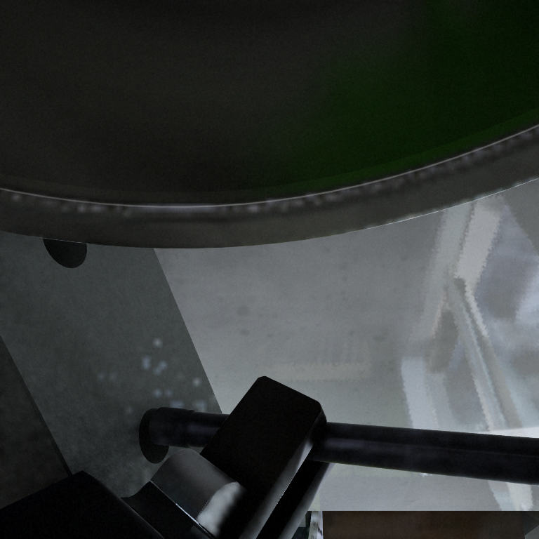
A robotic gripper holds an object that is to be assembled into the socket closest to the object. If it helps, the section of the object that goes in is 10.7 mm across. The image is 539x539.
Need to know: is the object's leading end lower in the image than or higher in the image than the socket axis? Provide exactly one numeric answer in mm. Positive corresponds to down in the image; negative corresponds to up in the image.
-2.6

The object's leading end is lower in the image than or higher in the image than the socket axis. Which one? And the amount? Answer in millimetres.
Higher, 2.6 mm

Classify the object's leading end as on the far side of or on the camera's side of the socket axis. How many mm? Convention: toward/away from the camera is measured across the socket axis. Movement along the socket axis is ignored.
Camera's side, 1.6 mm

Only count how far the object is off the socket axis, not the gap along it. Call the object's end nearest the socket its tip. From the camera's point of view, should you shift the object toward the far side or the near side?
The far side

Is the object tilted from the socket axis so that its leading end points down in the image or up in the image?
Up

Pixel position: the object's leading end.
[159, 425]

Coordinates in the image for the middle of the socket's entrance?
[155, 435]

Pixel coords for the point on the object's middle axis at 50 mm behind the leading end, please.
[320, 441]

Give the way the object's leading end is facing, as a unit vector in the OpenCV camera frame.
[-0.93, 0.04, 0.37]

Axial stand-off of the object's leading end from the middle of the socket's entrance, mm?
2.9 mm

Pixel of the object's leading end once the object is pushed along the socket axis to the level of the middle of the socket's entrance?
[151, 426]

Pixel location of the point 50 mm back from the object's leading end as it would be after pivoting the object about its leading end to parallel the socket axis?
[316, 395]
